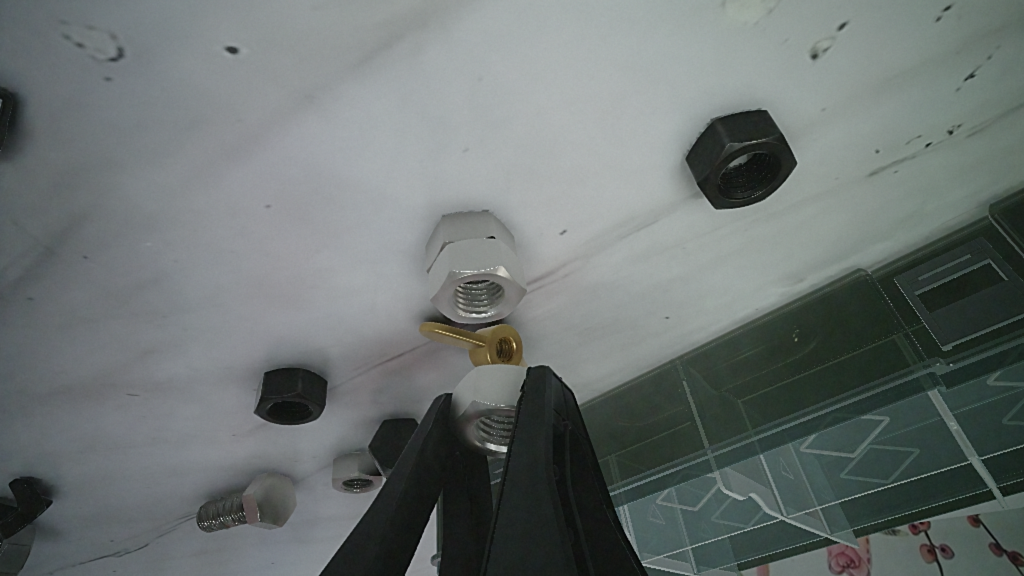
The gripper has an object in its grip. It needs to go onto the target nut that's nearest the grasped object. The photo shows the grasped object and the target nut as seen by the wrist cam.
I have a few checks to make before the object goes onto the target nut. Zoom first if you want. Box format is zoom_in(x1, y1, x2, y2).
zoom_in(380, 230, 640, 490)
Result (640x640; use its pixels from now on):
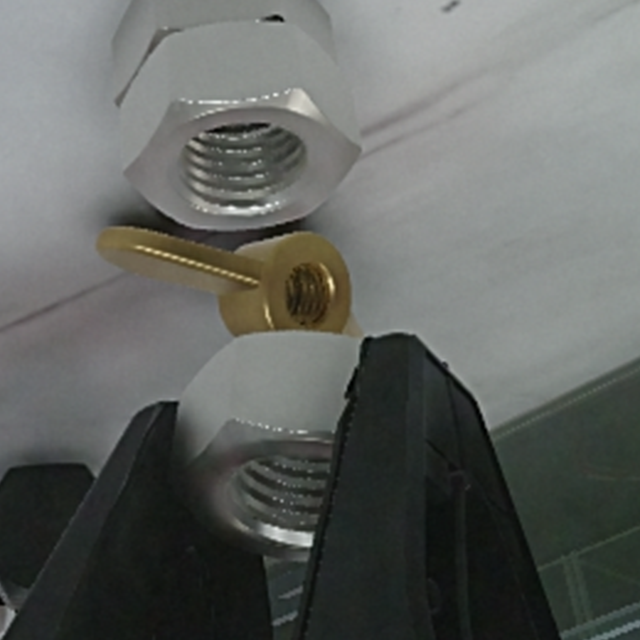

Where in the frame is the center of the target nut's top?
[246, 171]

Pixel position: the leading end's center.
[310, 398]

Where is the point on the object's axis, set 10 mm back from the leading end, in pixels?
[303, 485]

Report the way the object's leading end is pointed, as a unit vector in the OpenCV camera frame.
[0.06, -0.71, 0.70]

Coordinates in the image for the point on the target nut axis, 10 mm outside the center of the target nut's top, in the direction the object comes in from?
[254, 246]

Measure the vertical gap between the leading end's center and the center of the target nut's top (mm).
26.6 mm

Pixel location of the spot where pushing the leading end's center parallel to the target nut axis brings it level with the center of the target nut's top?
[282, 188]

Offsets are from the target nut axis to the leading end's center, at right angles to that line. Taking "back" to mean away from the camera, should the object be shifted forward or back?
forward

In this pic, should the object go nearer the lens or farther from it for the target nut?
Nearer

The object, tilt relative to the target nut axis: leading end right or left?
right

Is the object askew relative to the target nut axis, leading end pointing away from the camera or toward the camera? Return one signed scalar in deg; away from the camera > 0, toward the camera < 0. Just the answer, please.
7

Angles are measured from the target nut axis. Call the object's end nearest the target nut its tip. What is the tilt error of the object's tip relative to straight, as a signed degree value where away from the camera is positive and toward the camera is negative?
+7°

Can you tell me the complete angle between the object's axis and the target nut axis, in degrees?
13°
